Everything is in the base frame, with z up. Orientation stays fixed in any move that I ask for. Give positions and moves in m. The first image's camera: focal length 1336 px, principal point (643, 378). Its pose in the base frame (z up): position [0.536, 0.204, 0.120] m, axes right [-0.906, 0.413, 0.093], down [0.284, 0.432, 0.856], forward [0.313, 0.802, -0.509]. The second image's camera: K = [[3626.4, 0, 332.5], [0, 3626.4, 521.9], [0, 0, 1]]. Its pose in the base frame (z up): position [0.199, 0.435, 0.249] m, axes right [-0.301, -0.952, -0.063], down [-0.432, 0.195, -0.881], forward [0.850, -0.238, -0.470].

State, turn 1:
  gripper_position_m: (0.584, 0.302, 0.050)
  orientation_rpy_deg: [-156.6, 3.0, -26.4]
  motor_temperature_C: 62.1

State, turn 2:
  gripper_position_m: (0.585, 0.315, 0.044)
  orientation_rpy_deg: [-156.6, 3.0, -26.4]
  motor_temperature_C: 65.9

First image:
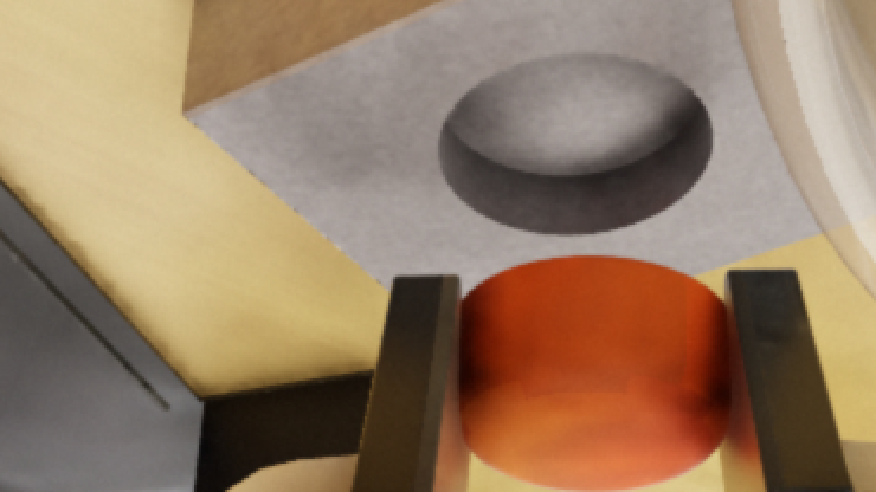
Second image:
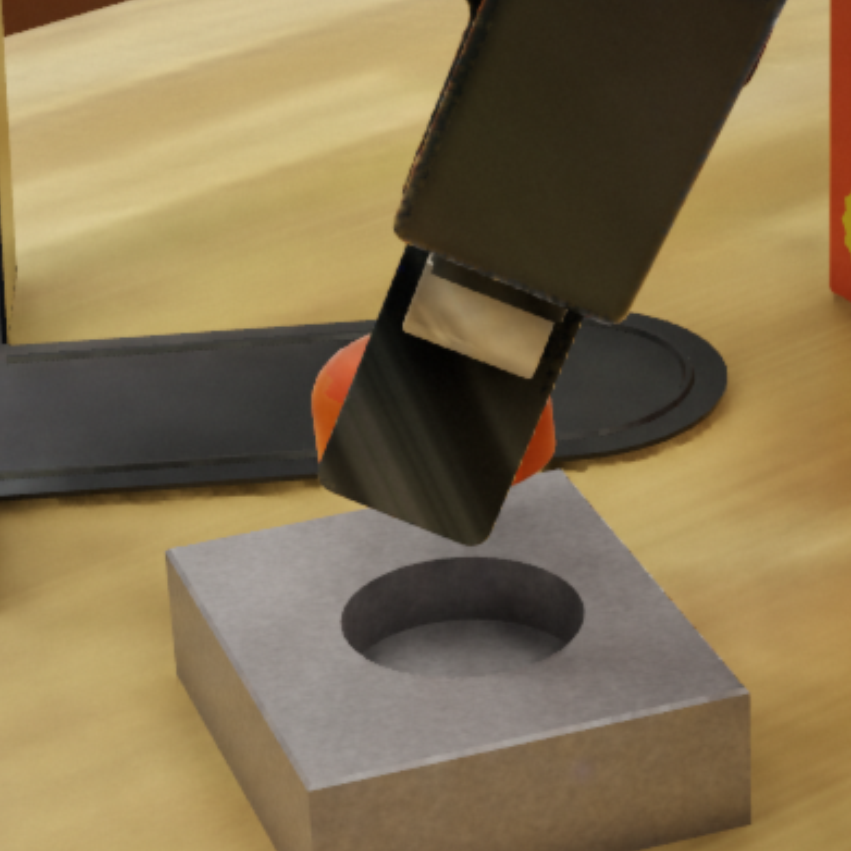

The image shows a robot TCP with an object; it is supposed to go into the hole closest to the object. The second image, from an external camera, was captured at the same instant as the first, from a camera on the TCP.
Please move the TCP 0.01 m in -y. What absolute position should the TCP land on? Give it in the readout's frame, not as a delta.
(0.585, 0.305, 0.044)

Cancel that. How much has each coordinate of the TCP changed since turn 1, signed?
(0.001, 0.013, -0.006)

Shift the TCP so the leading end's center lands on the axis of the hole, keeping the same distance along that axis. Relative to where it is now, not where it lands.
(-0.001, -0.002, 0.000)

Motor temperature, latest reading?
65.9 C
